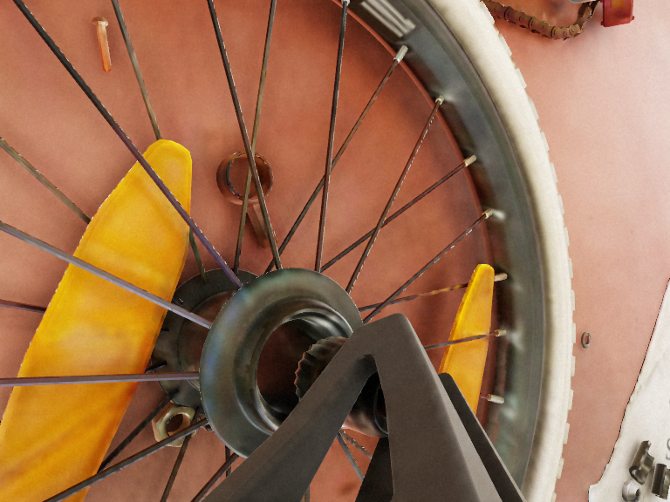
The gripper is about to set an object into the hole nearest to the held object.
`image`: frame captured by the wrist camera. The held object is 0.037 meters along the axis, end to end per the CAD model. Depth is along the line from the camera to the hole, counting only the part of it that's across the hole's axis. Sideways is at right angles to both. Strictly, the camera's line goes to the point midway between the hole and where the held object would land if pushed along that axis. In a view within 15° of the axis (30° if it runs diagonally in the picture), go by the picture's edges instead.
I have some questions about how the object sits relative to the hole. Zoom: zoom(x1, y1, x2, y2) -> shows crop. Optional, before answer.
zoom(170, 242, 430, 502)
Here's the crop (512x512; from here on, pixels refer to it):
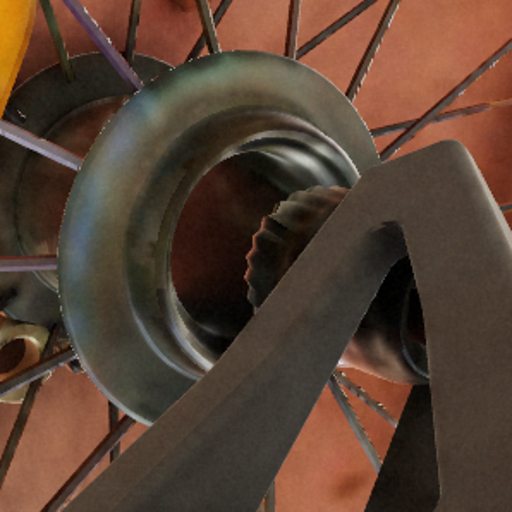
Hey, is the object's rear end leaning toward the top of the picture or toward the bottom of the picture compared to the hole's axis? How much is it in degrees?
up, 1°
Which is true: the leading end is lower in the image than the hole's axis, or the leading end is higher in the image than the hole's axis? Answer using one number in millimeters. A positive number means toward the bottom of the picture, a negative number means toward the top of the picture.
+0.3
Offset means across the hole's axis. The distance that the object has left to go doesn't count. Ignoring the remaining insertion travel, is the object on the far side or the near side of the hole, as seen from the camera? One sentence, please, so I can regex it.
It is on the far side.
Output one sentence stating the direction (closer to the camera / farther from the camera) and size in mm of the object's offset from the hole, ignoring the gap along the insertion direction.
The object is 4.0 mm farther from the camera.
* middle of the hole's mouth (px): (275, 250)
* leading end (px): (306, 263)
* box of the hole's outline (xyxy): [171, 135, 365, 369]
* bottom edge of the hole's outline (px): (236, 367)
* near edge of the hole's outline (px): (179, 218)
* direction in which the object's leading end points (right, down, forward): [-0.59, 0.03, 0.80]
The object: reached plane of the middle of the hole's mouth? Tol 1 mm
no
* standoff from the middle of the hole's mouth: 2.9 mm
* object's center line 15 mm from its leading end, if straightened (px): (369, 285)
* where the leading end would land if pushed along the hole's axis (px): (295, 260)
